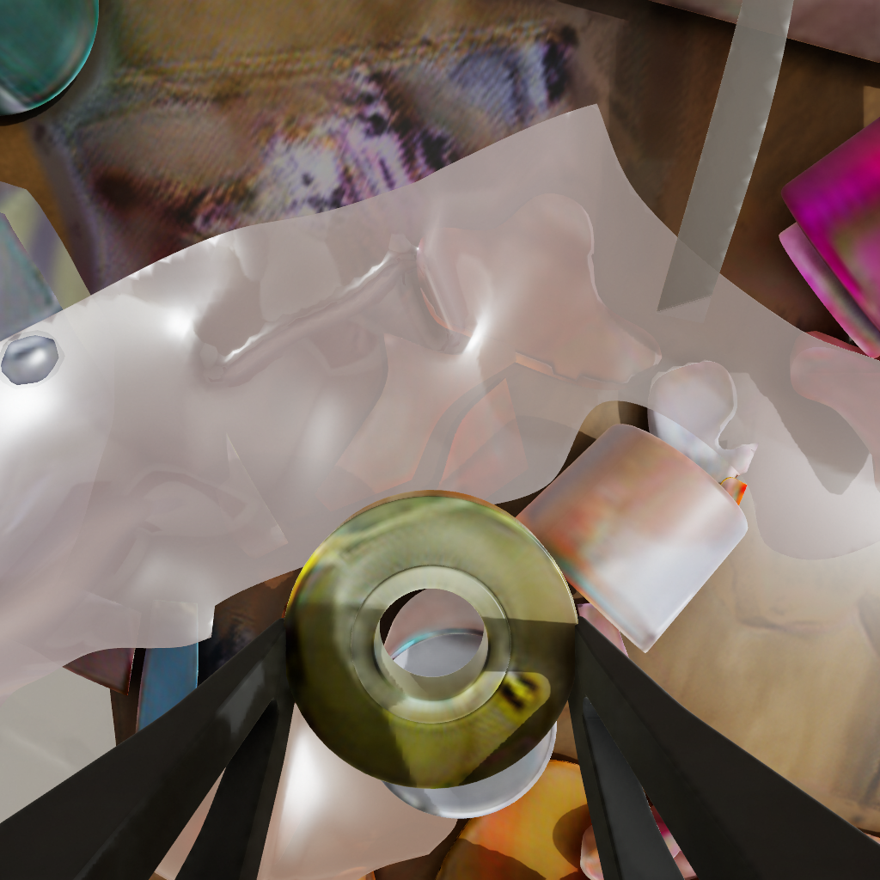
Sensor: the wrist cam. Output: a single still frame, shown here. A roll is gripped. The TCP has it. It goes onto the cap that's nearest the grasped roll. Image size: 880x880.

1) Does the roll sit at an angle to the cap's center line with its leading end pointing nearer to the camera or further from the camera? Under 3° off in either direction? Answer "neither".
neither
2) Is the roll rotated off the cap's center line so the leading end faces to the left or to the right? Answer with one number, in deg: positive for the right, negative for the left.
0
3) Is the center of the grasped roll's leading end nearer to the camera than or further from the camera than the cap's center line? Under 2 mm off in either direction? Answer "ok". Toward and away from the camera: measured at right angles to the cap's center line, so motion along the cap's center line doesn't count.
nearer
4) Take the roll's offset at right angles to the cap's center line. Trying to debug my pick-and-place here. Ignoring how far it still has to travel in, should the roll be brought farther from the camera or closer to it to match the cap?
Farther
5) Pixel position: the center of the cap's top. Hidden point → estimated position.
(459, 725)
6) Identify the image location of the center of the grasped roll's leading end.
(431, 624)
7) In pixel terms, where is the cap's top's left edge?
(359, 725)
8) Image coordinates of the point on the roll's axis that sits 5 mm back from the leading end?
(431, 634)
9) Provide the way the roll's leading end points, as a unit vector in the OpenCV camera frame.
[0.00, -0.04, 1.00]
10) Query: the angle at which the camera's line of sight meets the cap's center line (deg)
32
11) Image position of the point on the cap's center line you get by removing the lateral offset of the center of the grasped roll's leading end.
(459, 736)
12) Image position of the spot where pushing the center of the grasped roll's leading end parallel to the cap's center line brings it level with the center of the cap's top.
(432, 617)
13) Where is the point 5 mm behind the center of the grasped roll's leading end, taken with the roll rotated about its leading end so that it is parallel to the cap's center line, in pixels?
(431, 635)
